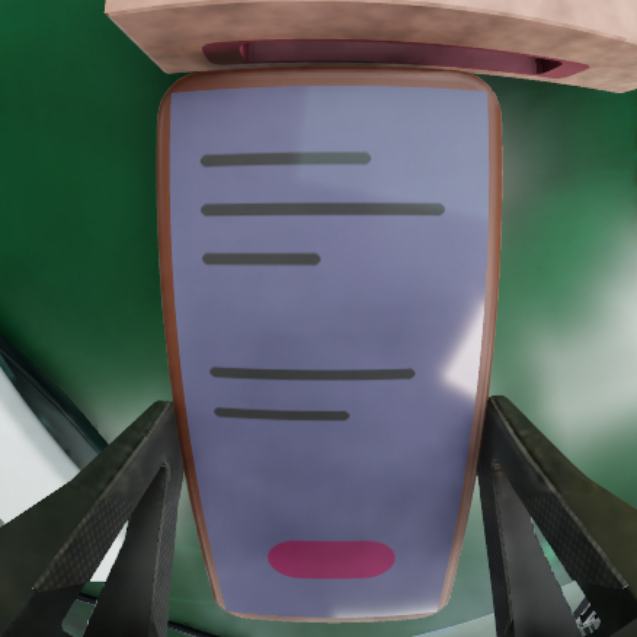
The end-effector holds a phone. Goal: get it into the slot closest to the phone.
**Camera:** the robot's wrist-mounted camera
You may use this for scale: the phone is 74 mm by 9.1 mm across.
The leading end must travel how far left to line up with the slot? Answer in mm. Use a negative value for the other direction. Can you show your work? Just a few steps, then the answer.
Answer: Leading end at (328, 68), slot at (411, 54)
Gap along the axis ≈ 5.9 mm
Pushed straight in, it lands at (328, 43)
Its miss has a component of 82.9 px left
Scale that way ≈ 4.48 px/mm
Offset = 82.9 / 4.48 = 18.5 mm
Answer: -18.5
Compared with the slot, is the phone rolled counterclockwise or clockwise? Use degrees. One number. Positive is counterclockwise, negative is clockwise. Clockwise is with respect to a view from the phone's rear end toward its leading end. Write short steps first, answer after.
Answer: Across its leading end, its midline runs from (183, 75) to (475, 74)
Matched to the slot, that would run from (179, 71) to (470, 77)
So it's rolled about 6° counterclockwise
Answer: 6
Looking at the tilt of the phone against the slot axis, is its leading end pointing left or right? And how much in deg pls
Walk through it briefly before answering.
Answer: Leading end at (328, 68)
50 mm back along its center line: (329, 302)
If it were straight, that would be at (334, 302)
The difference has a component of 4.9 px left
At about 4.64 px/mm, that's 4.9 / 4.64 = 1.1 mm
Its rear end leans asin(1.1 / 50) = 1° that way, so its leading end points right
Answer: right, 1°
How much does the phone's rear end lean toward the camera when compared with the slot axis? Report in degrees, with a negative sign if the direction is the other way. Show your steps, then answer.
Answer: If it were straight, the phone would be seen about 73° from end-on
It's seen about 74° from end-on
Its rear end leans 74 - 73 = 1° away from the camera, so its leading end points toward the camera
Answer: -1
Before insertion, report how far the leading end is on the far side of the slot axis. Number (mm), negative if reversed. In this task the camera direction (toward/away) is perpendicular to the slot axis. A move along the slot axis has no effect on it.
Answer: -9.4
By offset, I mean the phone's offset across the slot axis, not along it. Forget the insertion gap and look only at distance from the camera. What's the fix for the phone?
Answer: Move it away from the camera.
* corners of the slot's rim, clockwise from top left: (237, 43), (567, 62), (540, 75), (243, 62)
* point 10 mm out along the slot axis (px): (413, 94)
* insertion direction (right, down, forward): [-0.02, -0.99, -0.10]
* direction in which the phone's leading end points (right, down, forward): [0.00, -0.99, -0.11]
